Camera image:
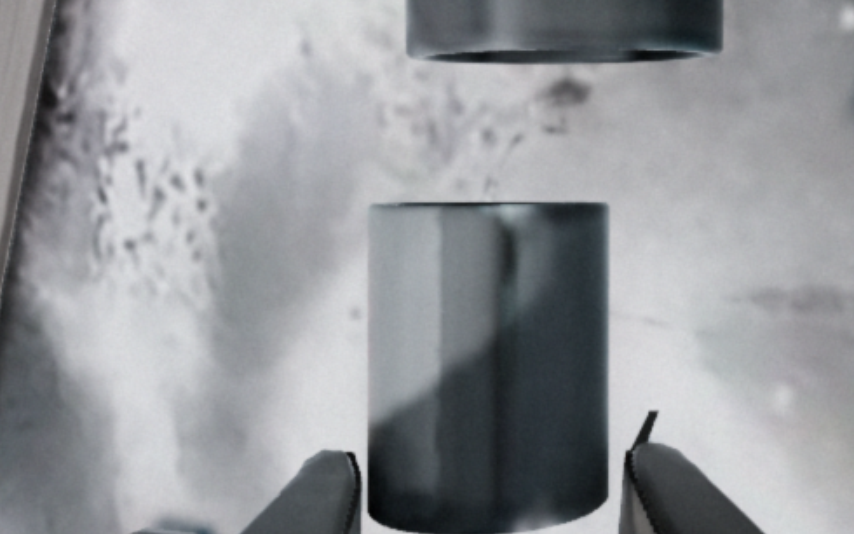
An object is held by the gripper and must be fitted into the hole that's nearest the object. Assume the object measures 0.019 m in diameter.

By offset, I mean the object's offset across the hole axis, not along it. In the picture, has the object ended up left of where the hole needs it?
Yes
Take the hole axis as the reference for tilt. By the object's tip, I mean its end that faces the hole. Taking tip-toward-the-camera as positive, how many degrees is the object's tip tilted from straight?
-6 degrees
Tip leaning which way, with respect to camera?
Away from the camera.
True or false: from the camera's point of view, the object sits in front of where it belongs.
True
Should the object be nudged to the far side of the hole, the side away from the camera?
Yes
